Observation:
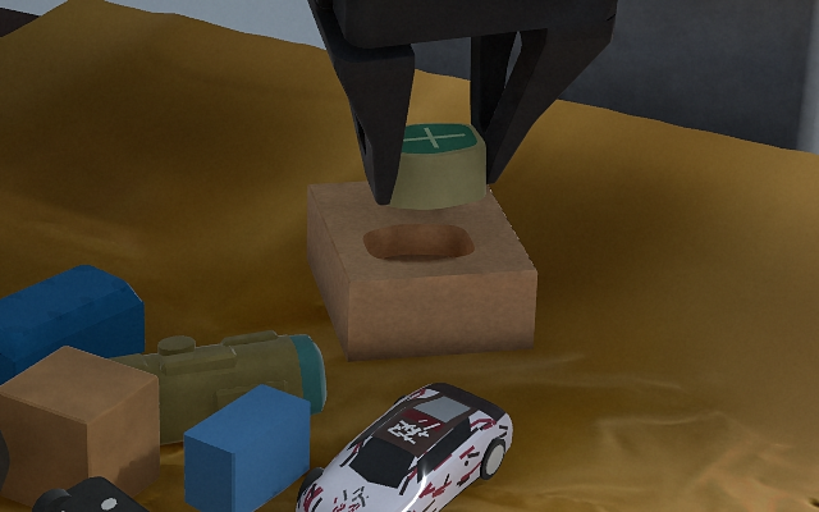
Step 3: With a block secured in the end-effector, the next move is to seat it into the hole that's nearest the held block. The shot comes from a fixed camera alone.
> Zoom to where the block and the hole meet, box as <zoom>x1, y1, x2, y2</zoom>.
<zoom>320, 100, 530, 310</zoom>
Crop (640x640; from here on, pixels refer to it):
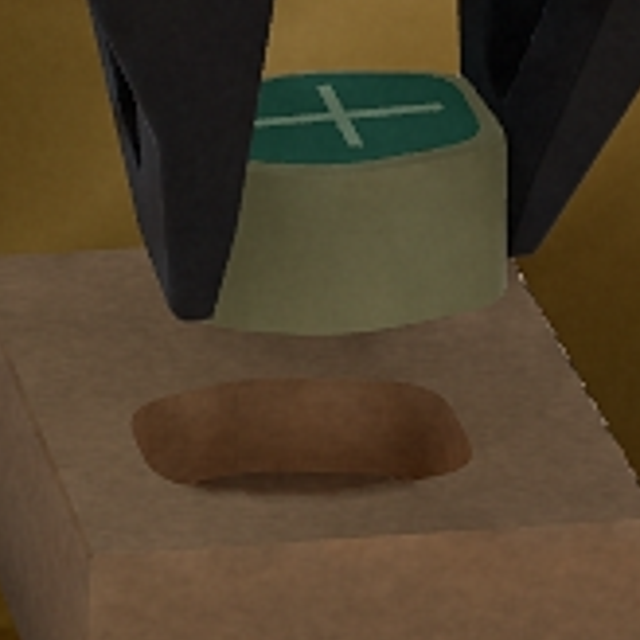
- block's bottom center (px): (335, 277)
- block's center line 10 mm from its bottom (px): (335, 178)
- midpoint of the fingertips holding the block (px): (338, 250)
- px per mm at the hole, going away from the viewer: 4.7
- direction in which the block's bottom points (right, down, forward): [0.01, 0.90, 0.44]
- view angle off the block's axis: 65.5 degrees
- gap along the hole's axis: 15.1 mm
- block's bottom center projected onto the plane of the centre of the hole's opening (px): (330, 424)
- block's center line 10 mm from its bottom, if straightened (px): (339, 178)
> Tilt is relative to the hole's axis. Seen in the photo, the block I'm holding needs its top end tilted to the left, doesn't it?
No
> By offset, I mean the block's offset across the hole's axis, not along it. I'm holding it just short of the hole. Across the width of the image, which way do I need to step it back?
To the left.
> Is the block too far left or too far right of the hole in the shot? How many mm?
Right, 2.8 mm
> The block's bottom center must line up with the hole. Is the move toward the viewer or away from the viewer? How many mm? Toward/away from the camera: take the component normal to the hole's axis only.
2.6 mm toward
